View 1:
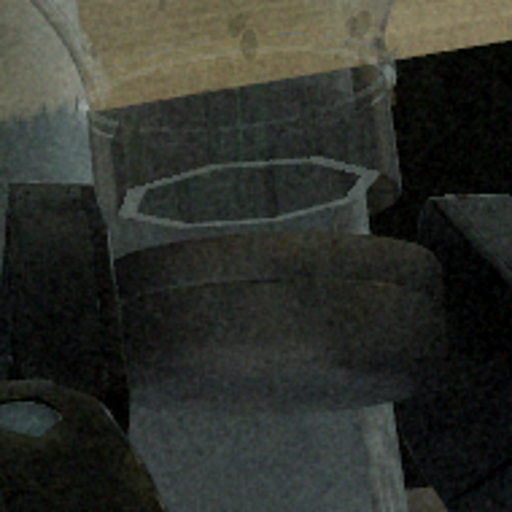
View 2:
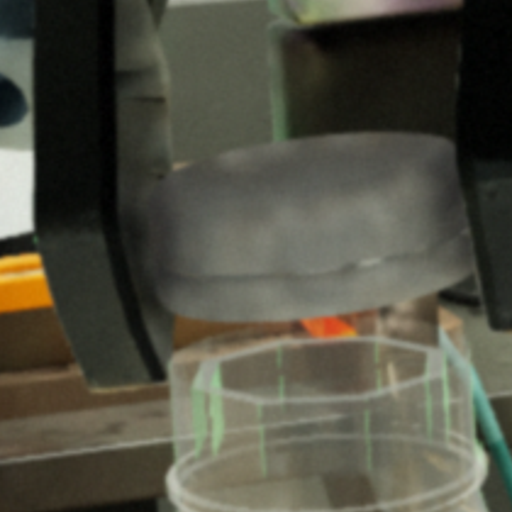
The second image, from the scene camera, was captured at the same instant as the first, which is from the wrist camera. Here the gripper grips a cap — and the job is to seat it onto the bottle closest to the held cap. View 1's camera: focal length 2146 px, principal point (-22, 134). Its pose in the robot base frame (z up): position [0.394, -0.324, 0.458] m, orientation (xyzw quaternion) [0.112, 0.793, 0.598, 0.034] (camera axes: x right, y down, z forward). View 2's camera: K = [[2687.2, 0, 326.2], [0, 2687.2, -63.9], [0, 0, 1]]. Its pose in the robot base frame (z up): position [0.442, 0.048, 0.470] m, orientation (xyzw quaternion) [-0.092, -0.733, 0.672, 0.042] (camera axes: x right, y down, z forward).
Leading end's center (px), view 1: (266, 269)
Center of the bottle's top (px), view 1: (247, 194)
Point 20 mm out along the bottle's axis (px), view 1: (277, 446)
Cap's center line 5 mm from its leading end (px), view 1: (270, 333)
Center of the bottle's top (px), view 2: (320, 368)
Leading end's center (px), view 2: (321, 279)
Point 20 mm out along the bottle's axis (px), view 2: (304, 120)
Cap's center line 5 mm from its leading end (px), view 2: (313, 218)
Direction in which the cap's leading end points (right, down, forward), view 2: [0.13, 0.99, 0.10]
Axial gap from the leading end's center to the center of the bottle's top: 7 mm
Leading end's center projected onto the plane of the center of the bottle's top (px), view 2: (326, 360)
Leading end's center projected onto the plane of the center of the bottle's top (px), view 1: (256, 186)
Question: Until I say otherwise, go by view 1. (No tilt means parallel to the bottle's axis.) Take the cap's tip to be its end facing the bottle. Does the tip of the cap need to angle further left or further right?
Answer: Further left
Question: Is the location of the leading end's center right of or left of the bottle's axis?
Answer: Right
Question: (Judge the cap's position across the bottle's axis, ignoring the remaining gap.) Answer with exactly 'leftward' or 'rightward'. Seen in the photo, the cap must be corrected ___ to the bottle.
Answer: leftward
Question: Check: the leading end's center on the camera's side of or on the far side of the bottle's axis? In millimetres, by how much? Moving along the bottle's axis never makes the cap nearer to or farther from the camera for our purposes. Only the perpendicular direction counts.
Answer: 2 mm to the camera's side
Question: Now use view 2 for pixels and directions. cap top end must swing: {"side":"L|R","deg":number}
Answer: {"side":"R","deg":4}
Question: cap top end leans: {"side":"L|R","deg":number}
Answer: {"side":"L","deg":4}
